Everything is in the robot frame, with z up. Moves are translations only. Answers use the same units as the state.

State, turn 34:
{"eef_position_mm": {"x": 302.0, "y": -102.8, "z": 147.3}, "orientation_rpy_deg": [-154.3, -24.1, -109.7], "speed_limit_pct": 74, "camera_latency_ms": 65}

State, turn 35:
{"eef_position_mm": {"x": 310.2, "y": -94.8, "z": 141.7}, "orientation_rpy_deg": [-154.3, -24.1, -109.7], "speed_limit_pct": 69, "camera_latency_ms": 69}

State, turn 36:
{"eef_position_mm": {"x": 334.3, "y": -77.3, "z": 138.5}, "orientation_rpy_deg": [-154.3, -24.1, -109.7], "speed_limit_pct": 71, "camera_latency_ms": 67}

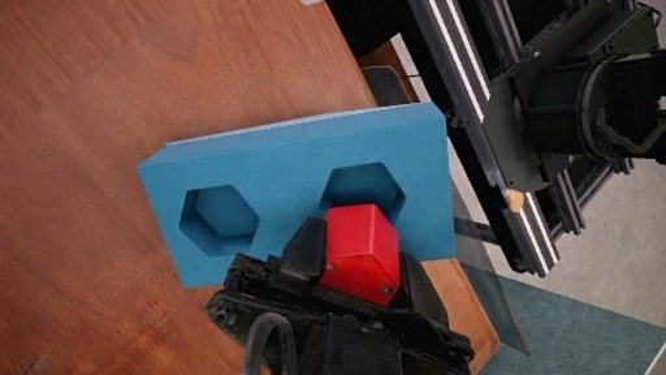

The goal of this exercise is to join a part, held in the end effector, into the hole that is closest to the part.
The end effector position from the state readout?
{"x": 334.3, "y": -77.3, "z": 138.5}

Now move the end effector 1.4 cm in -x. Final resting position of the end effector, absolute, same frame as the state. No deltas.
{"x": 320.3, "y": -77.3, "z": 138.5}
